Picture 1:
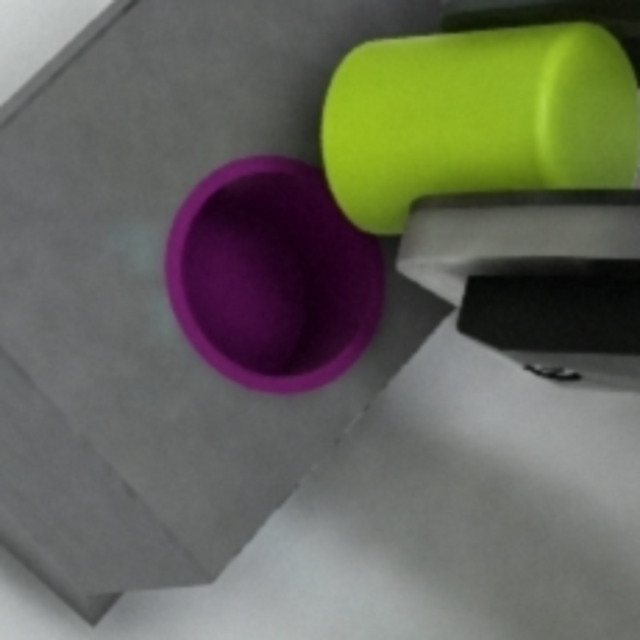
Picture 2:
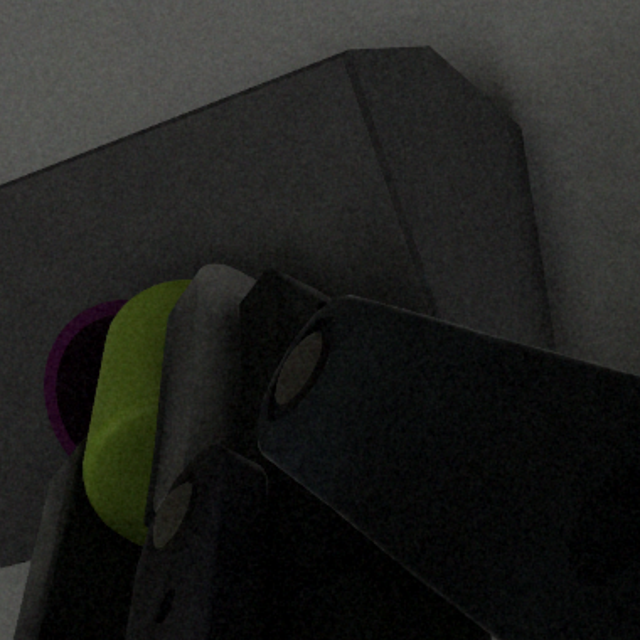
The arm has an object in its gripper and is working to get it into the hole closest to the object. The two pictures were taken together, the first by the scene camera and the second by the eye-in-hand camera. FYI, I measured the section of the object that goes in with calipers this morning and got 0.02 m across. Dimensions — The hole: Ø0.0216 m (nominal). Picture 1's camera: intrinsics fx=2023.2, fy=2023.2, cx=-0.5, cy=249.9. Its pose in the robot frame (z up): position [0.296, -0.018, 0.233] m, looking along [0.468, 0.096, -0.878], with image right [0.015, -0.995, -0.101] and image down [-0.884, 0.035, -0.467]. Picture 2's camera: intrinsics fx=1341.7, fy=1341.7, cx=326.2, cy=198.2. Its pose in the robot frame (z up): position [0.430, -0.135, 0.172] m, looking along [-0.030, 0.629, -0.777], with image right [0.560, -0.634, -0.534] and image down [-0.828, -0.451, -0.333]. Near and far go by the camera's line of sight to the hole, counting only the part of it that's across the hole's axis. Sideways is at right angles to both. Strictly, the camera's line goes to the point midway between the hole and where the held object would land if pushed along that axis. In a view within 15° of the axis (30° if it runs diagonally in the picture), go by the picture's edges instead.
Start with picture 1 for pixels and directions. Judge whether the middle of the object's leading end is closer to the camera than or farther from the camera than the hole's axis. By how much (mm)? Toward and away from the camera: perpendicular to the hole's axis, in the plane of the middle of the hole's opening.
Farther, 12.3 mm
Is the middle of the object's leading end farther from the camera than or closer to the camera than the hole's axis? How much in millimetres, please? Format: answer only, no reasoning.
Farther, 12.3 mm
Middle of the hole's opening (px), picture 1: [277, 273]
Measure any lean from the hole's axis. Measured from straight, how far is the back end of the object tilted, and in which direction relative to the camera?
22°, away from the camera
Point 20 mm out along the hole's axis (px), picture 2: [44, 444]
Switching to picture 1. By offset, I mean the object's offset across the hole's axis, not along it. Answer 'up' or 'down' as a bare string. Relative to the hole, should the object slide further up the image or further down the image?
down
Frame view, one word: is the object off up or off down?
up
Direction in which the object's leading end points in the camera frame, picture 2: [-0.02, -0.44, 0.90]
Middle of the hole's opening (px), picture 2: [131, 397]
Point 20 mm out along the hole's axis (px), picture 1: [374, 235]
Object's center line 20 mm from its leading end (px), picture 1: [555, 131]
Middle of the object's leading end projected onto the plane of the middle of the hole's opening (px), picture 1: [338, 155]
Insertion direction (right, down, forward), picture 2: [0.35, -0.12, 0.93]
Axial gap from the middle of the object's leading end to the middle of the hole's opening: 7.9 mm
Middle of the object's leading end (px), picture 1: [376, 137]
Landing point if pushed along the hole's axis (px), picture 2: [221, 337]
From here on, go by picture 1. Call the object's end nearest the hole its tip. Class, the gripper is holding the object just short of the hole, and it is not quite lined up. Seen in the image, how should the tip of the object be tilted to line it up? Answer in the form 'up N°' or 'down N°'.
down 19°
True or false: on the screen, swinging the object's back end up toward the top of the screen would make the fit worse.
False
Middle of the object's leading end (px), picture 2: [192, 352]
